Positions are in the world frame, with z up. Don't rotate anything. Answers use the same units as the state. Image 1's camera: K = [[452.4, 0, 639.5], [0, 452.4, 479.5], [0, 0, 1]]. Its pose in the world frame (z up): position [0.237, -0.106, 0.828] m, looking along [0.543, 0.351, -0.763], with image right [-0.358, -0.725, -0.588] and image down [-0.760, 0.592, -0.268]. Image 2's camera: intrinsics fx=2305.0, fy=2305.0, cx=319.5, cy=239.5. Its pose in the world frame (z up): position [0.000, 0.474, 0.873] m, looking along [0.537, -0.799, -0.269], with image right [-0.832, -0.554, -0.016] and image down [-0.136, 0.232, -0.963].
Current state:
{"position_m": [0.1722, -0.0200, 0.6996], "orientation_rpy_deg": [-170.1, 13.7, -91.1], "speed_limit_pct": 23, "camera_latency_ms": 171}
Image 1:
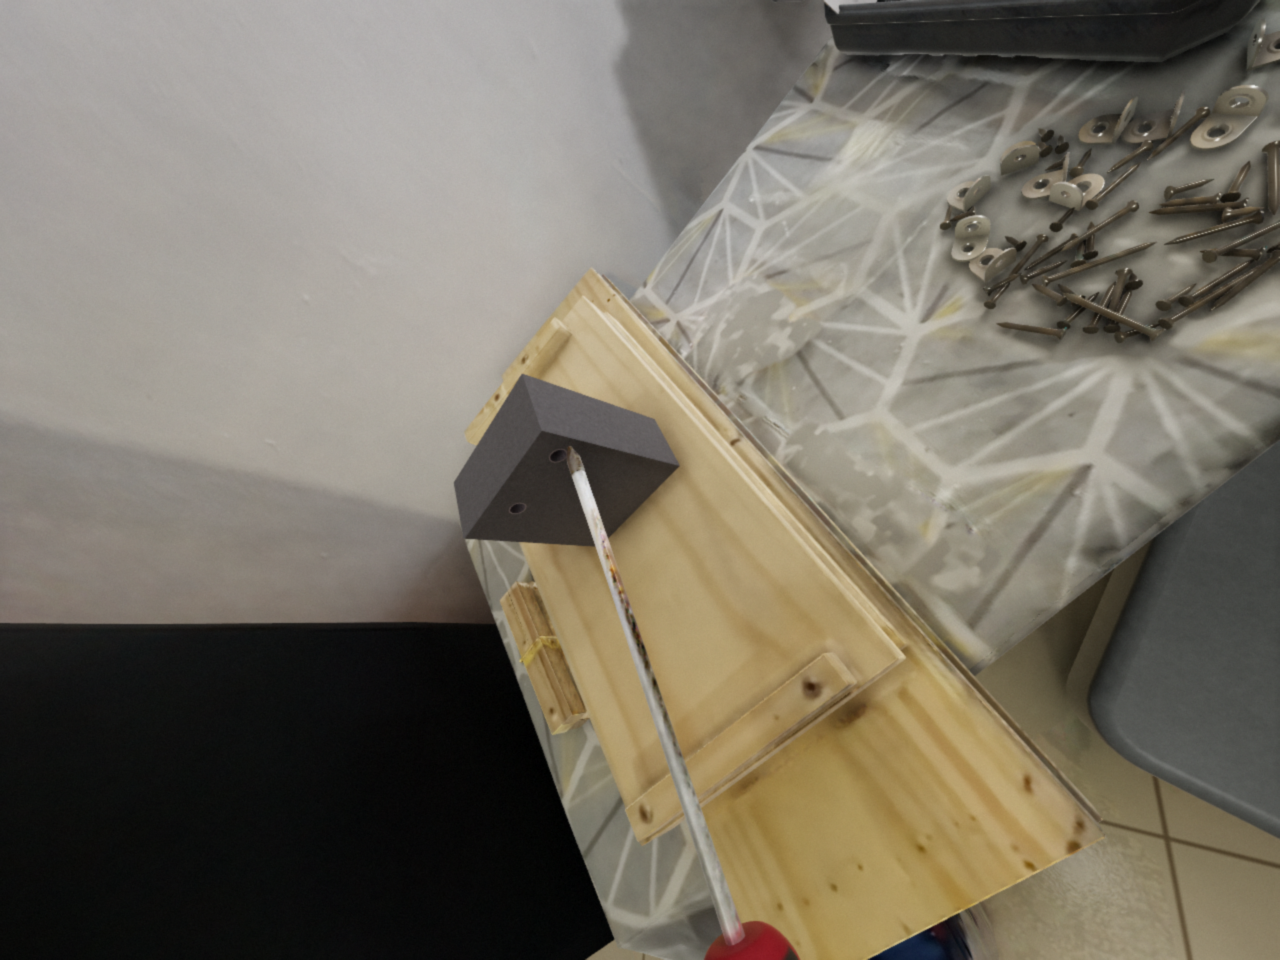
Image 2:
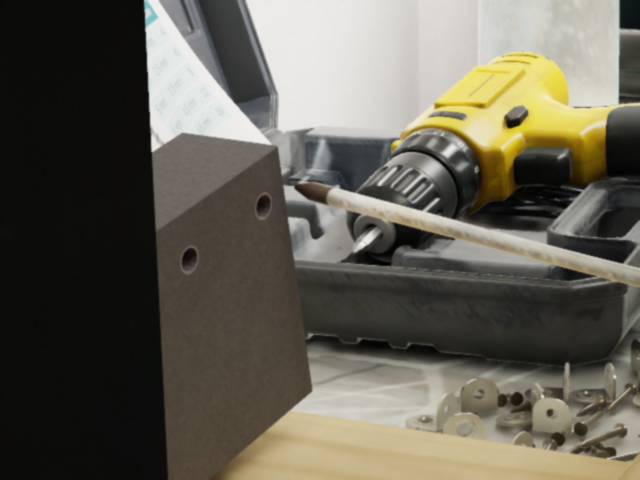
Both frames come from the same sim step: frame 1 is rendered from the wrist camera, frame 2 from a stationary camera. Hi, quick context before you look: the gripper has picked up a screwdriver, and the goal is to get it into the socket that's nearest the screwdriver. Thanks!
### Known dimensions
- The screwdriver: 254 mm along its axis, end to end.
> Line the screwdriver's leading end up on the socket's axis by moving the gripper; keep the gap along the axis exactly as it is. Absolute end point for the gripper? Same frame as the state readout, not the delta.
[0.1722, -0.0111, 0.6955]
